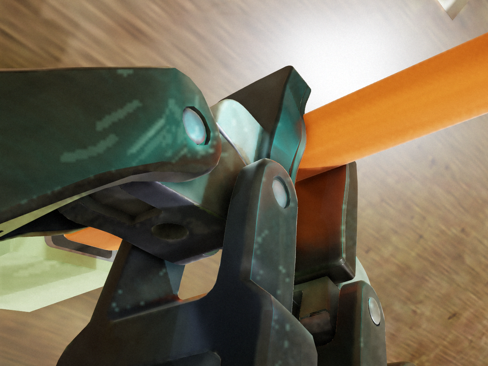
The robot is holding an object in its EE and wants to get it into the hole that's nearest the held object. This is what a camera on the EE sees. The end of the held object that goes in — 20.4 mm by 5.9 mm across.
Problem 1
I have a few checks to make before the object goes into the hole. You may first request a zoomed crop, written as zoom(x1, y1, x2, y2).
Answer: zoom(20, 190, 130, 300)
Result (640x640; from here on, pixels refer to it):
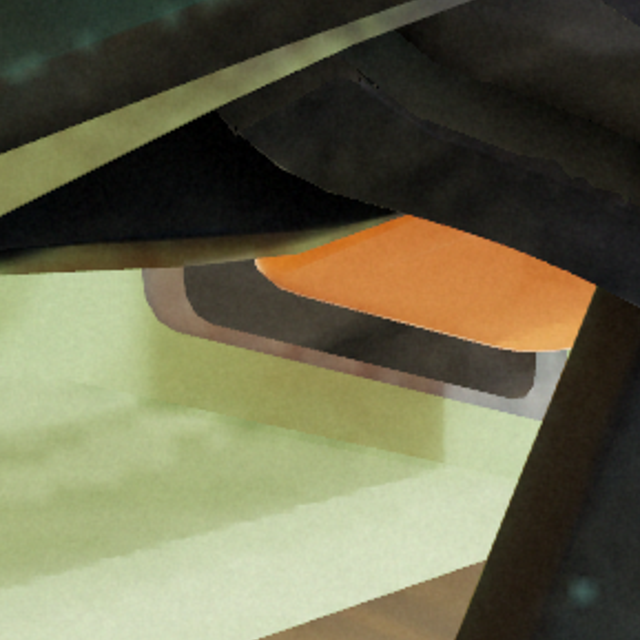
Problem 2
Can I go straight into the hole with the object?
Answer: Not yet. Swing the object's back end 4° farther from the camera, pivoting on its leading end. Then guide it straight in.
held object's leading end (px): [391, 274]
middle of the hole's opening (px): [370, 288]
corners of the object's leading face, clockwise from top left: [240, 174], [535, 260], [532, 366], [231, 289]
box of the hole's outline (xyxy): [181, 158, 536, 405]
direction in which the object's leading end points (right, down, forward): [-0.81, 0.32, 0.49]
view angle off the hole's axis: 46°
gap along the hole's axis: 1.6 mm
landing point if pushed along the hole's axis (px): [369, 283]
